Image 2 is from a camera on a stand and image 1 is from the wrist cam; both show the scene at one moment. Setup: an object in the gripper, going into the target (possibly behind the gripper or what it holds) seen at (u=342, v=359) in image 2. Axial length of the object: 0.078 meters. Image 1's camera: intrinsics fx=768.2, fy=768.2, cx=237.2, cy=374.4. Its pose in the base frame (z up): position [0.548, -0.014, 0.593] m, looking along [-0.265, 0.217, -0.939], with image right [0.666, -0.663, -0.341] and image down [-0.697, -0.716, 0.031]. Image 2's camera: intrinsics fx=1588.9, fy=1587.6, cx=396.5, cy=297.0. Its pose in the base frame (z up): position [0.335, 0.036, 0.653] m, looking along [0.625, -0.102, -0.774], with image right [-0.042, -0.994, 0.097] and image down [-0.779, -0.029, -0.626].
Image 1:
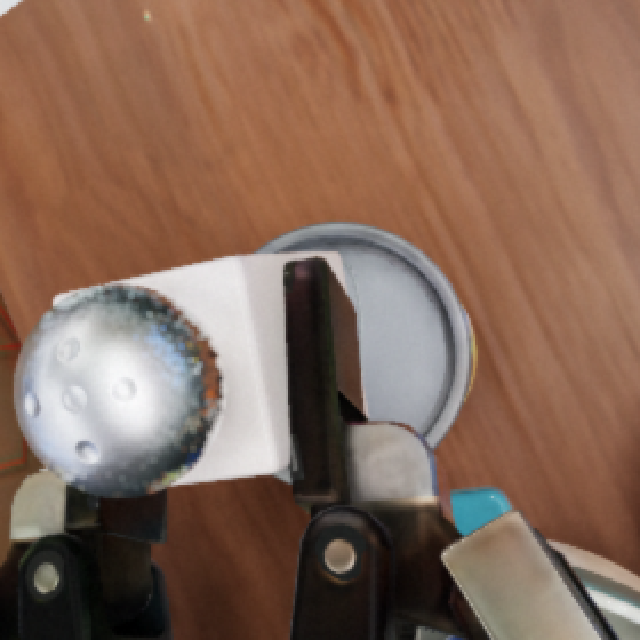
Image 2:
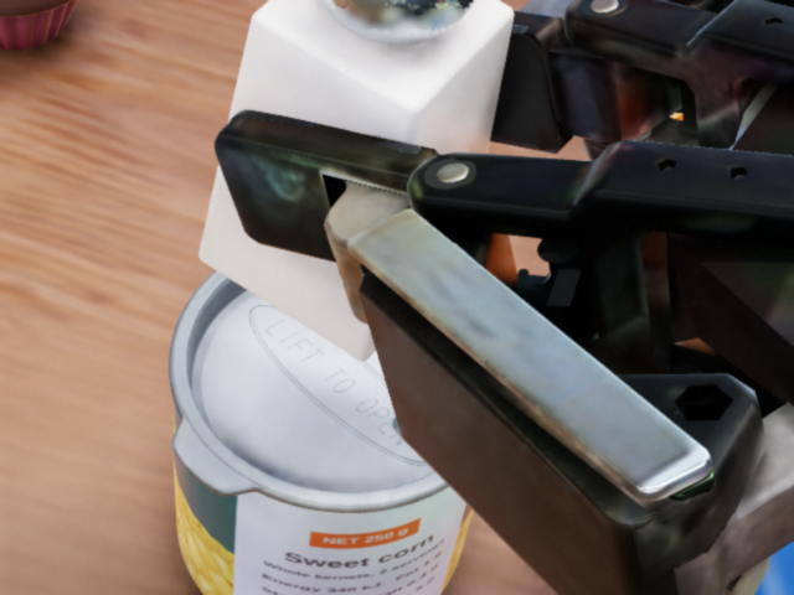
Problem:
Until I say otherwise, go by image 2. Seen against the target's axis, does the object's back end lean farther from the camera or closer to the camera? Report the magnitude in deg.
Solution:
1 degree closer
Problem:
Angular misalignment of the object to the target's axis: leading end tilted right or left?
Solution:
left
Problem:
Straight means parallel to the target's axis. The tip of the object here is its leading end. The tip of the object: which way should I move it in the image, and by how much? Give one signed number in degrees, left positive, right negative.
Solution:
-4°
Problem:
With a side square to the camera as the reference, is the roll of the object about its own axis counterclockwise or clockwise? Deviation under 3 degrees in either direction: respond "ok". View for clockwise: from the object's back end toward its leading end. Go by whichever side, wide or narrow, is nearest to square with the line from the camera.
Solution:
clockwise
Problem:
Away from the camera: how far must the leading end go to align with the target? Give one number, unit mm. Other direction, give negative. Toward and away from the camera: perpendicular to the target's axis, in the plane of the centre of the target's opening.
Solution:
+2.2
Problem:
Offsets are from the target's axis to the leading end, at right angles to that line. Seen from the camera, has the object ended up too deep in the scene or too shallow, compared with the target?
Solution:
Too shallow
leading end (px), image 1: (272, 353)
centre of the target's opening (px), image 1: (328, 357)
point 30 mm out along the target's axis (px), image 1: (295, 359)
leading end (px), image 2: (336, 251)
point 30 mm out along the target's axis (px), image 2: (354, 258)
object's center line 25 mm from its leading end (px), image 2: (356, 154)
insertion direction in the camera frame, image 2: [-0.10, 0.63, 0.77]
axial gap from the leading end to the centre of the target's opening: 33.8 mm
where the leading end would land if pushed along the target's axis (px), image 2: (324, 366)
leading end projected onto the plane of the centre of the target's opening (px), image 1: (313, 353)
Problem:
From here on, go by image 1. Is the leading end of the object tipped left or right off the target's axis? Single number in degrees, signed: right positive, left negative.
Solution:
-1
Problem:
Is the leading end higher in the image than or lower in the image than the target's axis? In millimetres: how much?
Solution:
1.2 mm higher
